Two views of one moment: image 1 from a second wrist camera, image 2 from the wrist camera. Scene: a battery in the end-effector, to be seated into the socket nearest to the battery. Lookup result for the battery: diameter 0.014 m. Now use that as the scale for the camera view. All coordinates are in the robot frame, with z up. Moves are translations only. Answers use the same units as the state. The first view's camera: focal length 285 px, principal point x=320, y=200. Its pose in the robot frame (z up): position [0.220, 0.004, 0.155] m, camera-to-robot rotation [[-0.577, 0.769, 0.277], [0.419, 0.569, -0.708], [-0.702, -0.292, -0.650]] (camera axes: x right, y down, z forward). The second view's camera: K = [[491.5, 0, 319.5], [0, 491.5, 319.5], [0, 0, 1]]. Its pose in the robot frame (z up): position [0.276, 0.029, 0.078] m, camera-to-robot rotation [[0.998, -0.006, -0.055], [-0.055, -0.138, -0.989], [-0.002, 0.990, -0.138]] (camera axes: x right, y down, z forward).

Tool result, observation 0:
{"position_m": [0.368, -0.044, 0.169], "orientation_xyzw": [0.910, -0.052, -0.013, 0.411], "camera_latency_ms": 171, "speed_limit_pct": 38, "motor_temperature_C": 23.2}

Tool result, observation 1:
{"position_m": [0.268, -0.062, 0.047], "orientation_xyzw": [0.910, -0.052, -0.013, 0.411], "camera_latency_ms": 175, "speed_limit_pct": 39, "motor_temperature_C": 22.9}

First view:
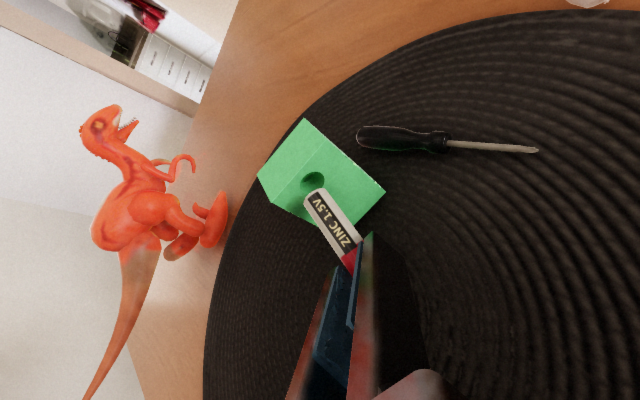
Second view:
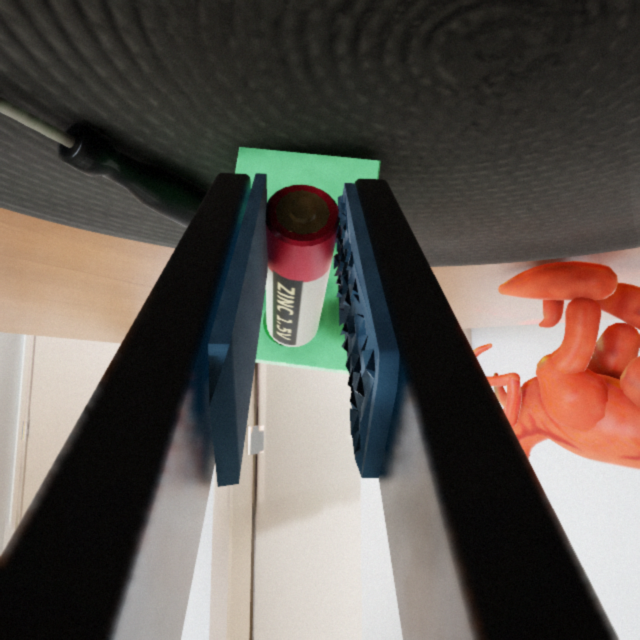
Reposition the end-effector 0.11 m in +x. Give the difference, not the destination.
[0.110, 0.000, 0.000]
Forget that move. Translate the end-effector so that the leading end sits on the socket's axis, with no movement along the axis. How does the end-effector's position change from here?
[-0.003, 0.000, -0.002]
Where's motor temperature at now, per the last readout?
22.9 C
